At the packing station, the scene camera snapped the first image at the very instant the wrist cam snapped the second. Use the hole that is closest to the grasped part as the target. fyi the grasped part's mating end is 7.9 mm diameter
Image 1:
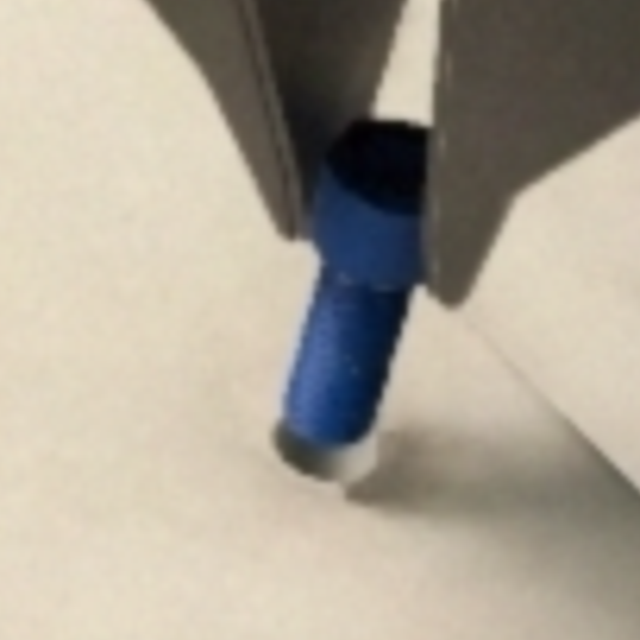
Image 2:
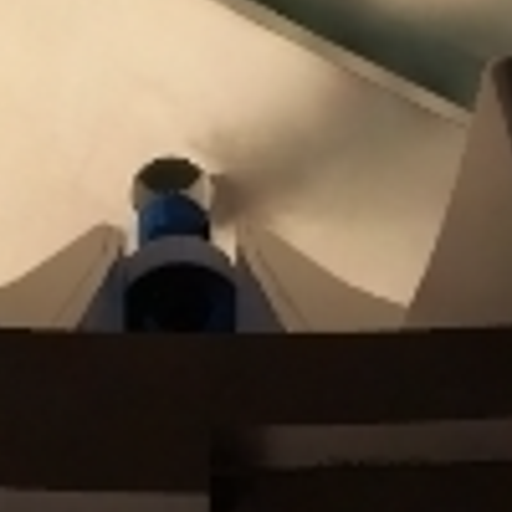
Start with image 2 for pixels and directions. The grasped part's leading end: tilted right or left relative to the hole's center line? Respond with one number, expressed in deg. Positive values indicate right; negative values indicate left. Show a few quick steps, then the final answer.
Leading end at (173, 224)
20 mm back along its center line: (179, 290)
If it were straight, that would be at (179, 288)
The difference has a component of 1.0 px left
At about 10.2 px/mm, that's 1.0 / 10.2 = 0.1 mm
Its back end leans asin(0.1 / 20) = 0° that way
Answer: 0
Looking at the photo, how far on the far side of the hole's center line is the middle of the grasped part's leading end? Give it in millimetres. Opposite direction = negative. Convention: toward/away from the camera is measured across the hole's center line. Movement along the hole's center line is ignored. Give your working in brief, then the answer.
Image 2: leading end at (173, 224), hole at (171, 193)
Image 1: leading end at (328, 415), hole at (324, 444)
Let g be the gap along the axis, d the offset away from image 2's camera, and s the offset to the right in image 2
s ≈ -0.2 mm
In image 2 it looks 3.5 mm out along the axis: 0.31 g + 0.95 d = 3.5
In image 1 it looks 2.4 mm out along the axis: 0.75 g - 0.66 d - 0.08 s = 2.4
Solving: g = 5.0 mm, d = 2.1 mm
Answer: 2.1
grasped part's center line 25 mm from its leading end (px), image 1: (392, 191)
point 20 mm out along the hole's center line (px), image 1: (377, 268)
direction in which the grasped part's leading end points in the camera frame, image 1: [-0.17, 0.74, 0.66]
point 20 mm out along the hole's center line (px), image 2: (178, 252)
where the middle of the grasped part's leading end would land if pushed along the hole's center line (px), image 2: (171, 210)
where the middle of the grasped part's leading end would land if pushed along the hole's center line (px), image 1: (315, 457)
